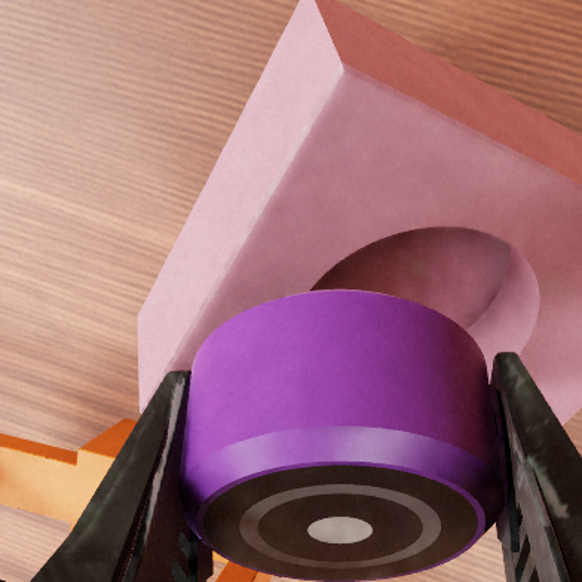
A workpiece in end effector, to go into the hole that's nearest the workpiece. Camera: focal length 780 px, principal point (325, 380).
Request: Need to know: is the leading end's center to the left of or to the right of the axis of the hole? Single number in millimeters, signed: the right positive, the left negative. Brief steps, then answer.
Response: Leading end at (338, 372), hole at (415, 333)
Gap along the axis ≈ 17.6 mm
Pushed straight in, it lands at (319, 301)
Its miss has a component of 80.8 px to the left
Scale that way ≈ 5.55 px/mm
Offset = 80.8 / 5.55 = 14.6 mm
Answer: -14.6
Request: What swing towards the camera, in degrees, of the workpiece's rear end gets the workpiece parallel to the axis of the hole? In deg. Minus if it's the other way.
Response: 6
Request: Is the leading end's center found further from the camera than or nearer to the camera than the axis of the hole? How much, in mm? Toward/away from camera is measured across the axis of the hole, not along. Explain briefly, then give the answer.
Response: Leading end at (338, 372), hole at (415, 333)
Gap along the axis ≈ 17.6 mm
Pushed straight in, it lands at (319, 301)
Its miss has a component of 60.4 px nearer to the camera
Scale that way ≈ 3.98 px/mm
Offset = 60.4 / 3.98 = 15.2 mm
Answer: nearer, 15.2 mm
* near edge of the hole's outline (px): (389, 235)
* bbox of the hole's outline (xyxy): [288, 227, 539, 418]
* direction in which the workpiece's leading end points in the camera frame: [0.00, -0.82, 0.57]
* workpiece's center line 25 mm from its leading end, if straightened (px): (373, 501)
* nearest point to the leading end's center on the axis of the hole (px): (441, 402)
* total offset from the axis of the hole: 21.0 mm
